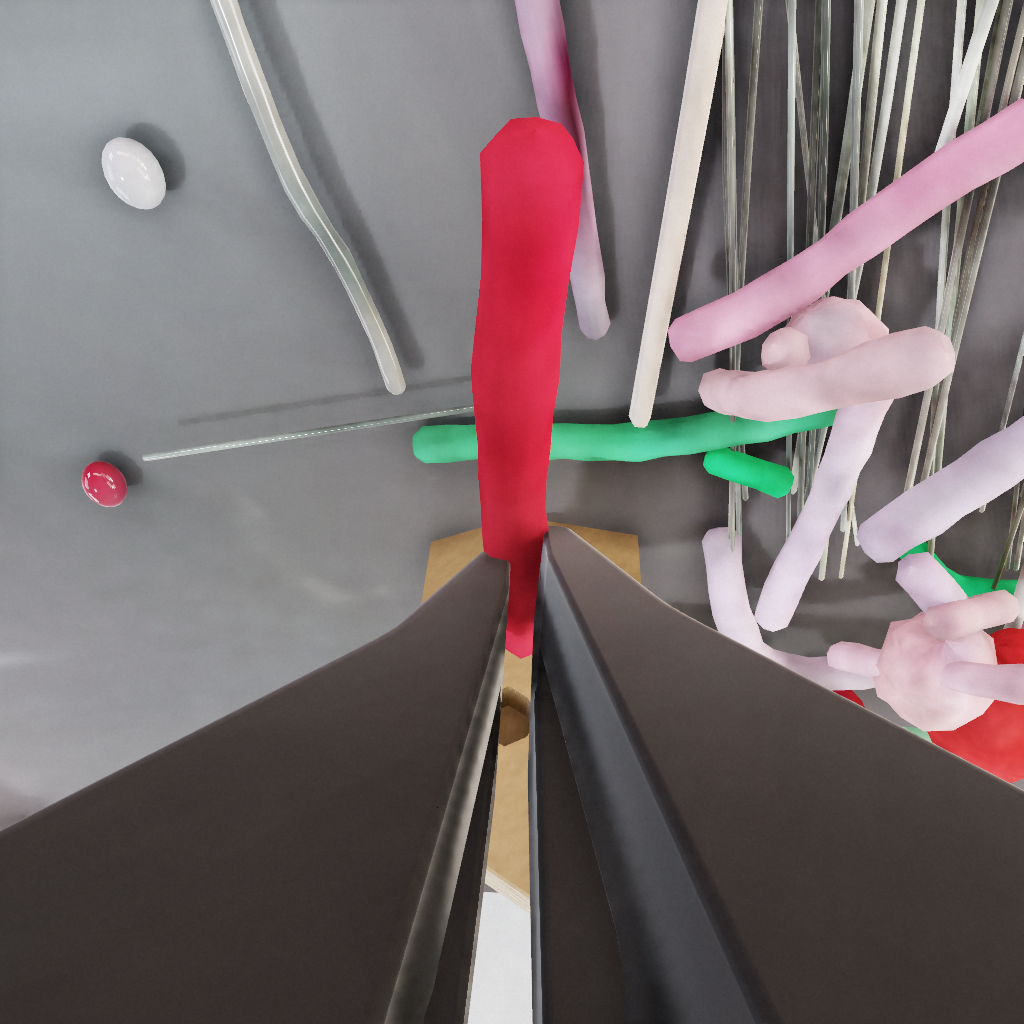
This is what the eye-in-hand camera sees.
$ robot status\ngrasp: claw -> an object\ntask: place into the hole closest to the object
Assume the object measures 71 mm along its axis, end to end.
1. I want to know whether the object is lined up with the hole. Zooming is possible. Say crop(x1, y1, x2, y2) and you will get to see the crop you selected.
crop(350, 520, 640, 810)
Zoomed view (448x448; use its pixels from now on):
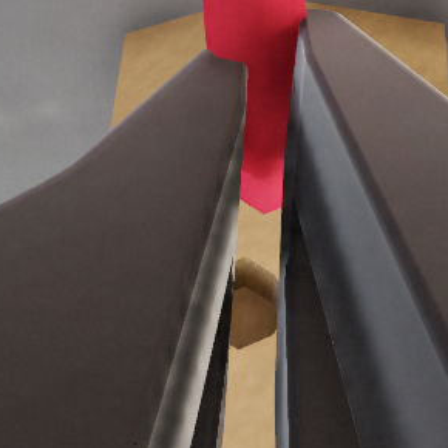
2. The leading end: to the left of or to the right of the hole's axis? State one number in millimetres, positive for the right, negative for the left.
2.0
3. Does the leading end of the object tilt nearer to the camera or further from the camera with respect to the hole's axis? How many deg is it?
4° nearer
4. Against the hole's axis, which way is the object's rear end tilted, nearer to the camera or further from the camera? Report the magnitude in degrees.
4° further
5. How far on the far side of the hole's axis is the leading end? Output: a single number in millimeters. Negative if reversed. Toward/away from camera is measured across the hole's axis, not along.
-0.2
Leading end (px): [266, 186]
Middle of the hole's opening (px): [242, 302]
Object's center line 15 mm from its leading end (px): [268, 99]
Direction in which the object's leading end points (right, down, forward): [0.00, 0.55, 0.84]
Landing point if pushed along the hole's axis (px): [261, 304]
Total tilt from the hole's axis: 4°
